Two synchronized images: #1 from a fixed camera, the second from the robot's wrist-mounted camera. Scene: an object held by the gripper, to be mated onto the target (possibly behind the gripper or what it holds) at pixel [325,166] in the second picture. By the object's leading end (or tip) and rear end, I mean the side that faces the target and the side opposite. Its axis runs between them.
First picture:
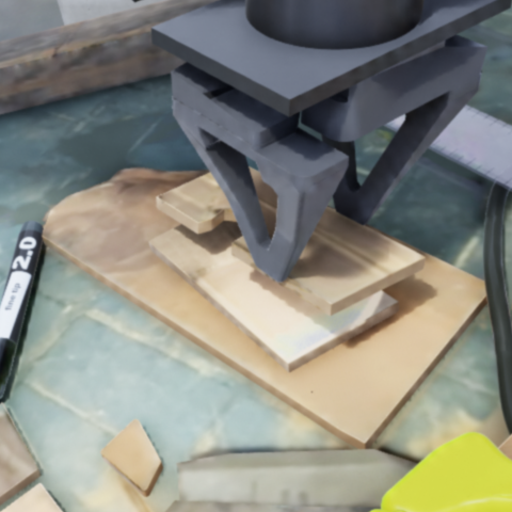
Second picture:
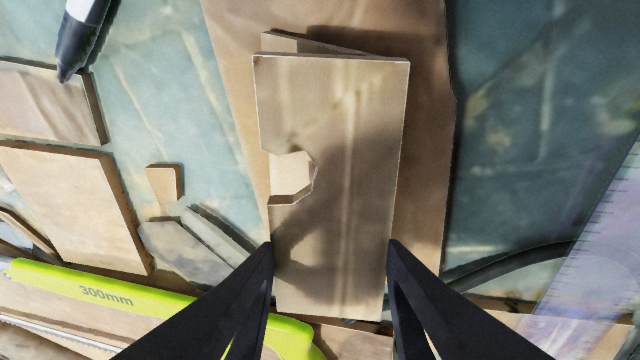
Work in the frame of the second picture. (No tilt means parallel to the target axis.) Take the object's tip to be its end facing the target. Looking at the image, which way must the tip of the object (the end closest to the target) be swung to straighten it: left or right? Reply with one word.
right

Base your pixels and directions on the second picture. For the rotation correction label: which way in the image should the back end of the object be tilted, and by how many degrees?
Left, 8°

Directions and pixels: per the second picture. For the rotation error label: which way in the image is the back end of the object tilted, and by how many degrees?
Right, 8°

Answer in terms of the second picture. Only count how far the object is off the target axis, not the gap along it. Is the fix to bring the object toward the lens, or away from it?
Toward the lens, 3.9 mm.

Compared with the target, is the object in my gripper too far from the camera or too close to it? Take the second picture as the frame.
It's too far from the camera.

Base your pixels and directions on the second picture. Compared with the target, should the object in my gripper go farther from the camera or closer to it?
It should go closer to the camera.

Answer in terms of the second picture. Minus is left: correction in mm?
-7.4 mm

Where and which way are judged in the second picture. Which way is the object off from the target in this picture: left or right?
right

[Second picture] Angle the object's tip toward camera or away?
toward

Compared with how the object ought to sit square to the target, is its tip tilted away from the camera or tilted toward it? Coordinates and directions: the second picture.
Away from the camera
